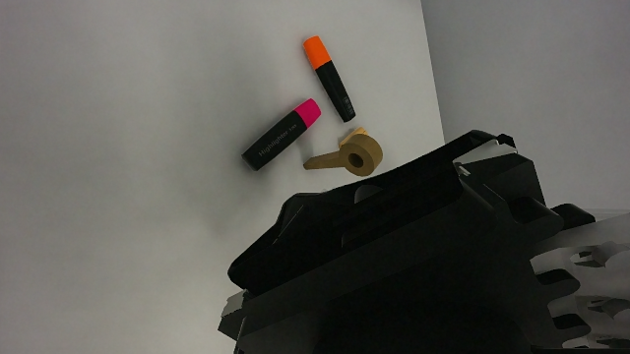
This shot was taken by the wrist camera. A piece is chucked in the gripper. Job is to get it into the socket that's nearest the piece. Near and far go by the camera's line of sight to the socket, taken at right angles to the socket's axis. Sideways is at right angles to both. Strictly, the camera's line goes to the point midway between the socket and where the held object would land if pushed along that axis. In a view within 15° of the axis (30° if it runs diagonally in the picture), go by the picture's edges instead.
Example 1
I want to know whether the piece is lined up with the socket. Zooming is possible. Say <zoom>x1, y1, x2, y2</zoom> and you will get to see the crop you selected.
<zoom>300, 130, 400, 230</zoom>
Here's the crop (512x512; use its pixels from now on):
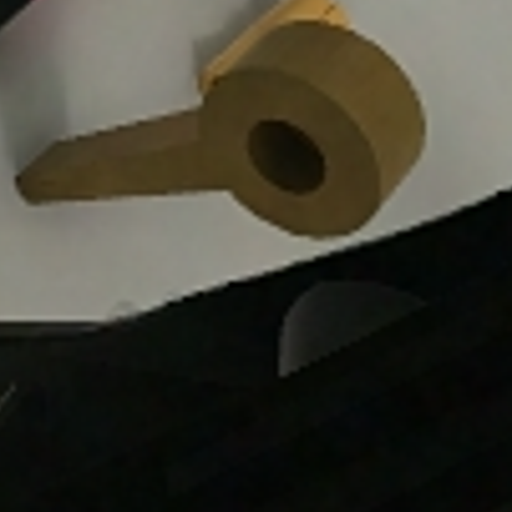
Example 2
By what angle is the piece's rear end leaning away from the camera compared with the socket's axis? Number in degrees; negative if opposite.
+17
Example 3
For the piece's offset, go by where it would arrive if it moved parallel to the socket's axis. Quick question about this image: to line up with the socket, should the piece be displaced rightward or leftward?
It should be displaced leftward.
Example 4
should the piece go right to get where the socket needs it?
no
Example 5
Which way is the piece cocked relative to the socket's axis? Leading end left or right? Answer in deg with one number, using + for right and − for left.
+2
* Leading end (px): (184,292)
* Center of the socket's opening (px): (285,157)
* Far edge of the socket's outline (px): (265,180)
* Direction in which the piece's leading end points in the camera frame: [0.68, -0.69, 0.26]
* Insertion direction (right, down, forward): [0.60, -0.60, 0.53]
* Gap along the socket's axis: 34.5 mm
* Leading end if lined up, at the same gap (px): (168,286)
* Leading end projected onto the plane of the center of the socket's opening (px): (301,162)
